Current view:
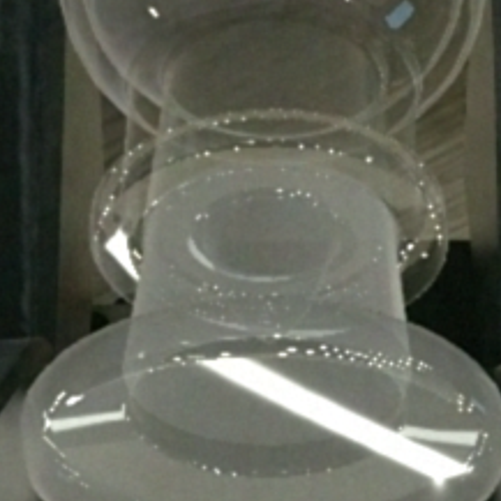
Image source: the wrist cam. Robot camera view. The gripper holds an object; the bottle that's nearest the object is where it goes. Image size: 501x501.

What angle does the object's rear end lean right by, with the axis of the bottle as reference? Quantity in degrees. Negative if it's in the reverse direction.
-1
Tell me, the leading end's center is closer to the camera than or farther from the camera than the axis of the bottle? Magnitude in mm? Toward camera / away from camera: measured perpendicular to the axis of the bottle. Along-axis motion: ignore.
Closer, 8.4 mm
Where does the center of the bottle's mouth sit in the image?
(269, 251)
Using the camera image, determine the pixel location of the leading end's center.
(271, 233)
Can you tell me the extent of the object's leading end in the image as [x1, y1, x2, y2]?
[147, 158, 395, 301]
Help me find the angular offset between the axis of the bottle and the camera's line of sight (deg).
56°
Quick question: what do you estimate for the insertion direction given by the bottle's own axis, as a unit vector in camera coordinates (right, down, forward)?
[-0.03, -0.75, 0.66]
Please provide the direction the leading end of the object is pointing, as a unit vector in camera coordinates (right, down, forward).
[-0.02, -0.74, 0.67]
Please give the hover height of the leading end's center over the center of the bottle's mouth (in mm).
3.8 mm
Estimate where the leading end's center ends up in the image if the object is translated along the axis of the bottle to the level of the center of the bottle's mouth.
(272, 197)
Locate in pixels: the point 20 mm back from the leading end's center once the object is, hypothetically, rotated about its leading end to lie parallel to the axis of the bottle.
(268, 442)
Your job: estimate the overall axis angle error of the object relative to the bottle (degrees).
1°
